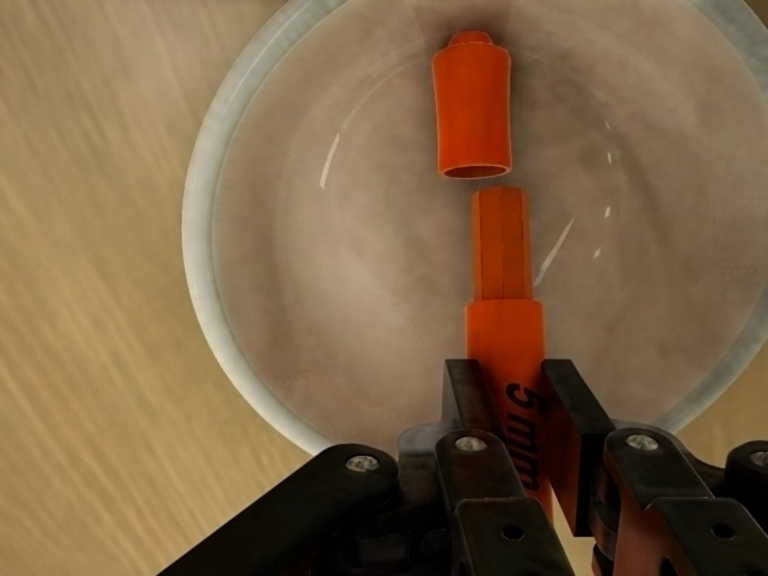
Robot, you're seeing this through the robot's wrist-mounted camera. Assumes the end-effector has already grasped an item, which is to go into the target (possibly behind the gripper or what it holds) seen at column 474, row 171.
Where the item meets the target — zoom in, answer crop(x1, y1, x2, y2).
crop(330, 130, 590, 390)
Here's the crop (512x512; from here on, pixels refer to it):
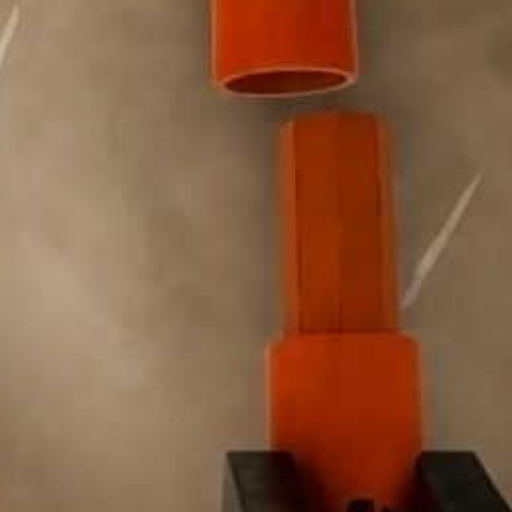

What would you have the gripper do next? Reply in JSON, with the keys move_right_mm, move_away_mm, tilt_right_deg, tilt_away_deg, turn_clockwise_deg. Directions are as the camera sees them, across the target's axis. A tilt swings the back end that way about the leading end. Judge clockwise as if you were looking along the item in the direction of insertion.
{"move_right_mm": -5.7, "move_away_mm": -1.4, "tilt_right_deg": 0, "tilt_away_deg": 10, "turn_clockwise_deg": 0}

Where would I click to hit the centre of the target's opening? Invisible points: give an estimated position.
[285, 82]

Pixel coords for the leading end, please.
[334, 128]

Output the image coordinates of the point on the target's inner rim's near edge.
[284, 70]

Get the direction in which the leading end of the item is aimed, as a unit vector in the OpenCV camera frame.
[0.00, -0.98, 0.22]

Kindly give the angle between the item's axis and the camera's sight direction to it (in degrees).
70.7°

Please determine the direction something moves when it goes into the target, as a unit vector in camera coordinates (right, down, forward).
[-0.03, -1.00, 0.05]

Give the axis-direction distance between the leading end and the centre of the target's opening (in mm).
6 mm

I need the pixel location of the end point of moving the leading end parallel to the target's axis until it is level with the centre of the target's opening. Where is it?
[332, 82]

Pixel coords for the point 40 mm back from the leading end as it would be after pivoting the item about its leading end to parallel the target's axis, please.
[346, 458]
